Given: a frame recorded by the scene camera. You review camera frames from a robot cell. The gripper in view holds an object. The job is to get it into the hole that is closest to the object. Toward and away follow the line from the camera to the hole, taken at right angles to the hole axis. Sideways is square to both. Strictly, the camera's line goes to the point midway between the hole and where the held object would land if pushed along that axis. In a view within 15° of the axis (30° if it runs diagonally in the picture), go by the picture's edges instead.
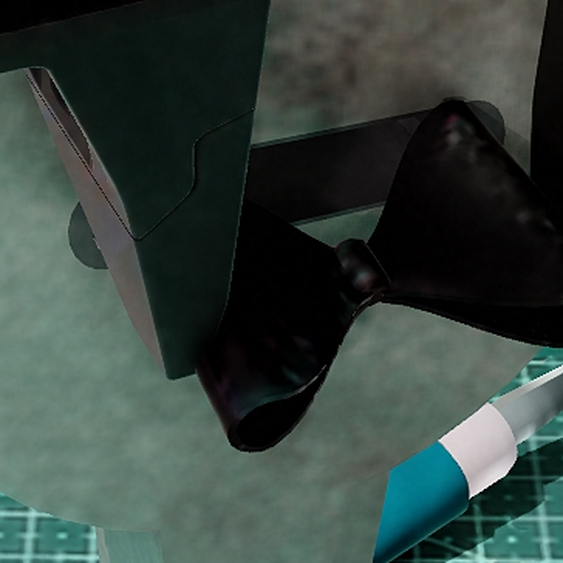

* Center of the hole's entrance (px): (293, 180)
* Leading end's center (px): (298, 157)
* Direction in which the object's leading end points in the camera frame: [-0.41, -0.70, 0.59]
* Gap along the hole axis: 1.3 mm
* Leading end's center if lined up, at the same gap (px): (298, 186)
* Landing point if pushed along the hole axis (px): (293, 151)
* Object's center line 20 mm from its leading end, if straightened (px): (380, 250)
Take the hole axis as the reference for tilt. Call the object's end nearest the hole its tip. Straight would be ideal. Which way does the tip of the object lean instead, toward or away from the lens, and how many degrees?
Toward the lens, 10°
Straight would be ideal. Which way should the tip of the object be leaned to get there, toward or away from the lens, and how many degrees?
Away from the lens, 10°
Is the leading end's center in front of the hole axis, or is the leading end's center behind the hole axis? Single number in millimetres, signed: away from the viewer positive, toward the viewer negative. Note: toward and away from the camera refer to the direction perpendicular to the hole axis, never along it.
-3.2
